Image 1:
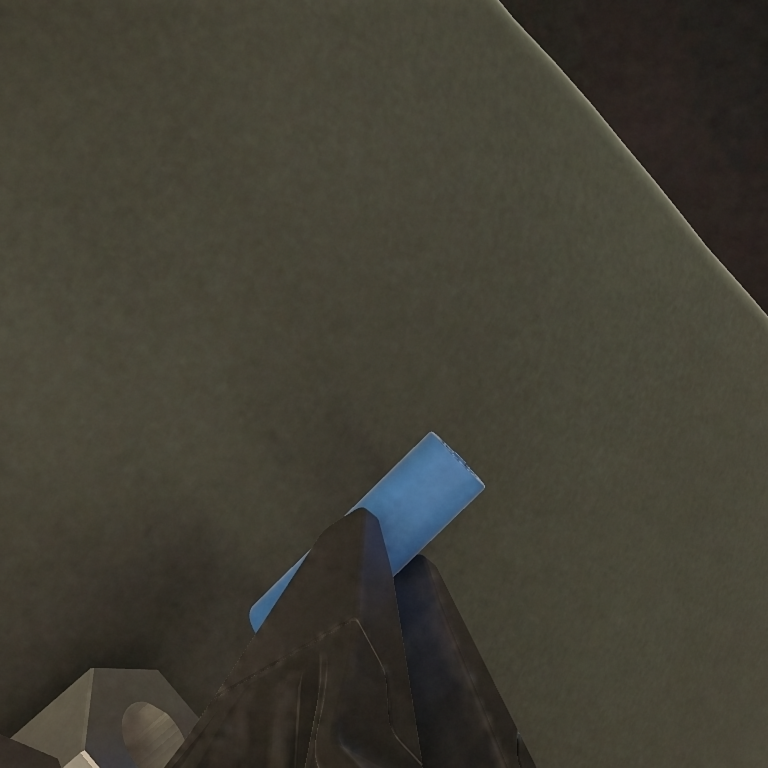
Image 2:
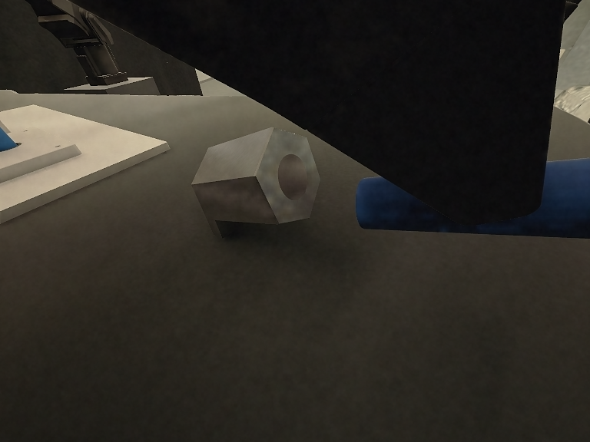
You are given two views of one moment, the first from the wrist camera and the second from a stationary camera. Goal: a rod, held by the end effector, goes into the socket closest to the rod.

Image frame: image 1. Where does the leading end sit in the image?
[273, 639]
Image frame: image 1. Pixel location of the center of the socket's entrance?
[157, 742]
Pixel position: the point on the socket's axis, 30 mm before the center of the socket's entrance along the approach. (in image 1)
[279, 638]
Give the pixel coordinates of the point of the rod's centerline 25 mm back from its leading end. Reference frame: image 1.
[364, 550]
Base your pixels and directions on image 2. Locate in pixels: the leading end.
[360, 204]
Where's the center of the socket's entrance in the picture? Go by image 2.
[293, 177]
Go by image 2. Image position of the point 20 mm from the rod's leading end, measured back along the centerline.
[444, 202]
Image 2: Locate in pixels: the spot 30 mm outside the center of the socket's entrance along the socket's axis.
[378, 168]
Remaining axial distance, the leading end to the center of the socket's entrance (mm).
25.0 mm
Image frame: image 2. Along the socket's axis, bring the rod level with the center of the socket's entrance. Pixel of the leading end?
[293, 204]
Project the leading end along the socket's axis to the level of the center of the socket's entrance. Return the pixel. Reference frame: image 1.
[178, 720]
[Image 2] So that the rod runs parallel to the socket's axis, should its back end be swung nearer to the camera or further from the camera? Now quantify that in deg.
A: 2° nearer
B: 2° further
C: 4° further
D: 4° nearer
D
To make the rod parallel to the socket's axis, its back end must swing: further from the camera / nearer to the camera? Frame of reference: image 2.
nearer
